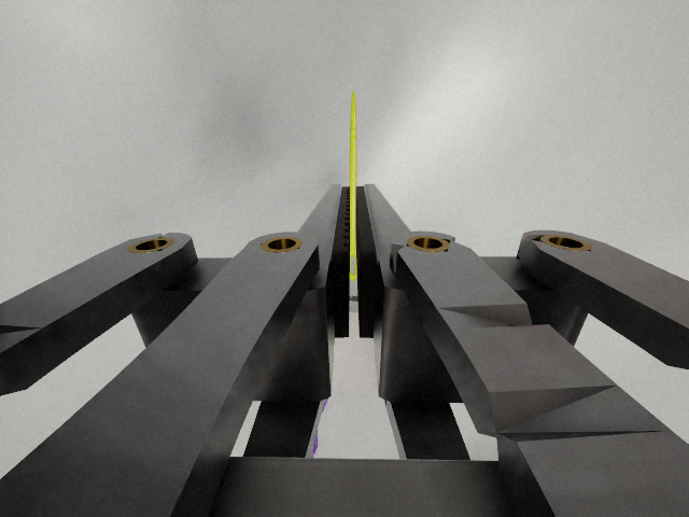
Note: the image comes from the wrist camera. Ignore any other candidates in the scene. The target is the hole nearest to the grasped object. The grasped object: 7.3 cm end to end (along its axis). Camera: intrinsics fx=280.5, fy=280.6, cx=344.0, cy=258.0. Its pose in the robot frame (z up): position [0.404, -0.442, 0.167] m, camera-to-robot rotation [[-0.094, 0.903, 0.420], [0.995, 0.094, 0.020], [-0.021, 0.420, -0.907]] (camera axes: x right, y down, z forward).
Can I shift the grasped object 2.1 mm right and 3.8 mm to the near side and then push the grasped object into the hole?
Not yet. Swing the grasped object's tail end 5.9° right, pivoting on its leading end. Then make that move, and guide it straight in.

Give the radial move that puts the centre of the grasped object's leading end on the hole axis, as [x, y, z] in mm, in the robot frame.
[0.0, 1.8, 3.9]

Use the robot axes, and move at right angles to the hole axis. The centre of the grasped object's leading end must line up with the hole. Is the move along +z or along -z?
+z

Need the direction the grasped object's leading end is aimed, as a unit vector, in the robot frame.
[0.99, 0.10, 0.00]

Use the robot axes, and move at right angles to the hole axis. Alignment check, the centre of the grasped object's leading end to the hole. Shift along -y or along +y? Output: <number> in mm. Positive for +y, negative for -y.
1.8
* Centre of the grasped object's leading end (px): (352, 280)
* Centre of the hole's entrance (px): (355, 298)
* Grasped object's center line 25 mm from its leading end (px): (352, 226)
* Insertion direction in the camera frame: [-0.09, 0.90, 0.42]
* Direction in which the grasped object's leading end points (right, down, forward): [0.01, 0.91, 0.42]
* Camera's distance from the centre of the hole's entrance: 12.5 cm
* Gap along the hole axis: 6.6 mm
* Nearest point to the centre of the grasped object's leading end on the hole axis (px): (356, 285)
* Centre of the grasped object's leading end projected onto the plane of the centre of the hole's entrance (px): (351, 293)
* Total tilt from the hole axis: 5.9°
